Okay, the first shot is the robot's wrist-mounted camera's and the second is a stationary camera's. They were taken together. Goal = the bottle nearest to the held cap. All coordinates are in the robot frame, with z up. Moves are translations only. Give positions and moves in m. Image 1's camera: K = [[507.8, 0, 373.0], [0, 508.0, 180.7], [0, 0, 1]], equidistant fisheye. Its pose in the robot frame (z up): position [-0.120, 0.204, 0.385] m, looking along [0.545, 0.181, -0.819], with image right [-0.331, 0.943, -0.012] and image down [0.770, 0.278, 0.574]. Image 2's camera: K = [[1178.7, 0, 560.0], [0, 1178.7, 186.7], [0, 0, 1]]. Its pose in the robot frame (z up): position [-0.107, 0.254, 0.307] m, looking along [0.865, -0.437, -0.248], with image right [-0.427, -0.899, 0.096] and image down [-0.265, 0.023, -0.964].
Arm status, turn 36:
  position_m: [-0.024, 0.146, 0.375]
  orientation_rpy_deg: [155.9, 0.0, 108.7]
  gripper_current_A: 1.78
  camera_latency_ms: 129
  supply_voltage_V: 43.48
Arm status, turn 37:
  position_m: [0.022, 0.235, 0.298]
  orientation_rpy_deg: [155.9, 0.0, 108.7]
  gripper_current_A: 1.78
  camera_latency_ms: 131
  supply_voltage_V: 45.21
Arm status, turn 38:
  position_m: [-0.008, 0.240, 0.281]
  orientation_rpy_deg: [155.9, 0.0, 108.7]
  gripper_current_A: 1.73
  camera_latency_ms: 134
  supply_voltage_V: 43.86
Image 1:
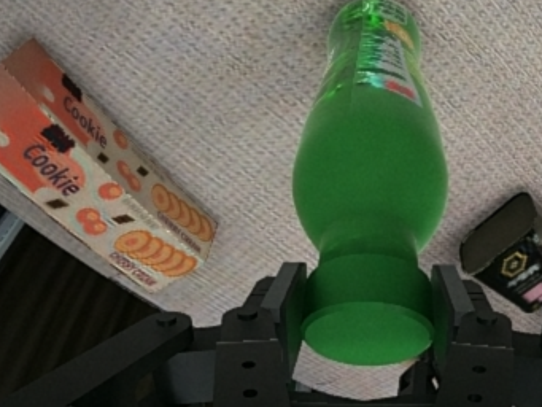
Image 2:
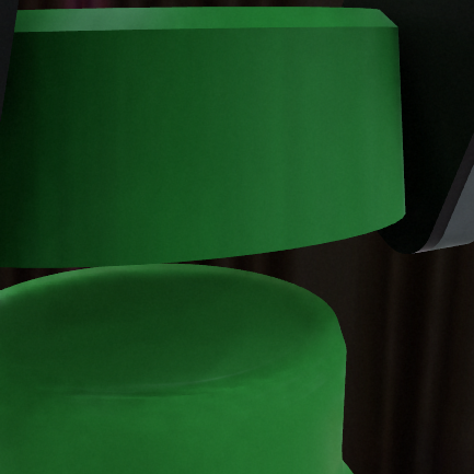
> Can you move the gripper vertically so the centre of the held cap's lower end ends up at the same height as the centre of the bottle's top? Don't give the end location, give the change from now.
[0.000, 0.000, -0.010]
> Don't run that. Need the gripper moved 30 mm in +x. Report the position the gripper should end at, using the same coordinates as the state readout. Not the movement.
[0.022, 0.240, 0.281]
